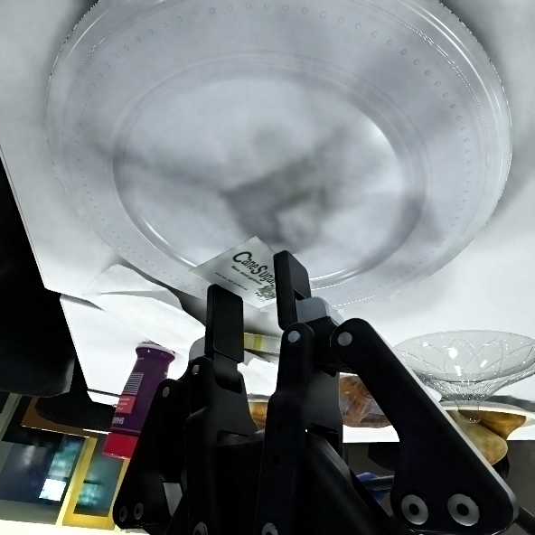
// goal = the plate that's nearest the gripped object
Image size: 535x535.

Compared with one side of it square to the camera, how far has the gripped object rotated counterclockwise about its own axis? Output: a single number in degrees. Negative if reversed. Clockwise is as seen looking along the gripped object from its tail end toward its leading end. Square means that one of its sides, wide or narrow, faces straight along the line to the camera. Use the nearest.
32
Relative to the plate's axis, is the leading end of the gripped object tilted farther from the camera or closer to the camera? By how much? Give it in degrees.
farther, 2 degrees
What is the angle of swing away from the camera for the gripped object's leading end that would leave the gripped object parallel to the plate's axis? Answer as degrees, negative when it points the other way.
-2
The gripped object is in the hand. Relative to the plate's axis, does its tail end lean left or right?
right
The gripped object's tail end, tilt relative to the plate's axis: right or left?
right
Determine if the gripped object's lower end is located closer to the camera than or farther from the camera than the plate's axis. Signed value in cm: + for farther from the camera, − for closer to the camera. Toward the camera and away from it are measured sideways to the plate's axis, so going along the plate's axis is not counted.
1.64
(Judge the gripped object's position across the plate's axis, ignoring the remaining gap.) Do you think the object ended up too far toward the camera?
No
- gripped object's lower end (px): x=256, y=278
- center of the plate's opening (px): x=260, y=226
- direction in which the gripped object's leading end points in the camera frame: [-0.09, -0.86, 0.50]
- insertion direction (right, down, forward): [0.14, -0.86, 0.48]
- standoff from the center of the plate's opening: 1.87 cm
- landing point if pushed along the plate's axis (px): x=260, y=247
